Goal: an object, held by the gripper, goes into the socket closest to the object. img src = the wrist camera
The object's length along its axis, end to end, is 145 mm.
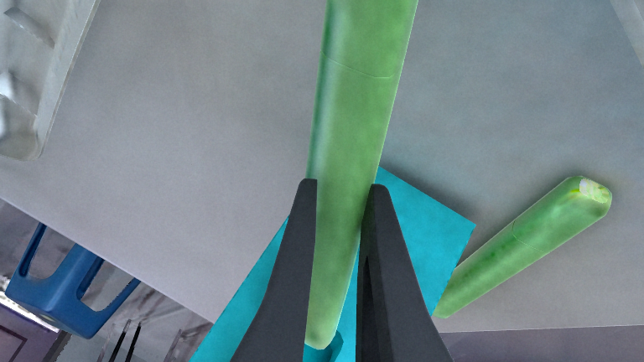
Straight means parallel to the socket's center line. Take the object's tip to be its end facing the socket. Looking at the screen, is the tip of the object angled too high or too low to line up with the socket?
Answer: Too low

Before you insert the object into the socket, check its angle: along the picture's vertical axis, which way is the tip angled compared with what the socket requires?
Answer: Down

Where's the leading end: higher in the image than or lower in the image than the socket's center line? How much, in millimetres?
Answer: 0 mm

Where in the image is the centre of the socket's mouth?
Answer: (312, 340)

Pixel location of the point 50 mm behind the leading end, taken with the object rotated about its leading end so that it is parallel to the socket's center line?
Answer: (345, 291)

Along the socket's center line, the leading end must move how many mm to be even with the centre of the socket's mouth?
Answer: Hard to tell from nearly end-on: roughly 0 to 16 mm. A side view would help.

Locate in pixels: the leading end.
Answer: (311, 334)

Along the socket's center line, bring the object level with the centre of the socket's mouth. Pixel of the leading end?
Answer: (308, 339)

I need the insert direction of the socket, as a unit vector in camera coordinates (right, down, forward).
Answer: [-0.18, 0.43, 0.88]

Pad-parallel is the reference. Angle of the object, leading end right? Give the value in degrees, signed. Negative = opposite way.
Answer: 0

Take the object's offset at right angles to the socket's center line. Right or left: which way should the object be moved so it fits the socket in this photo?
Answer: right

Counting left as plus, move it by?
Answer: -2 mm

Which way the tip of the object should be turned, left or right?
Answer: It should be turned to the left.

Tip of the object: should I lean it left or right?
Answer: Left.
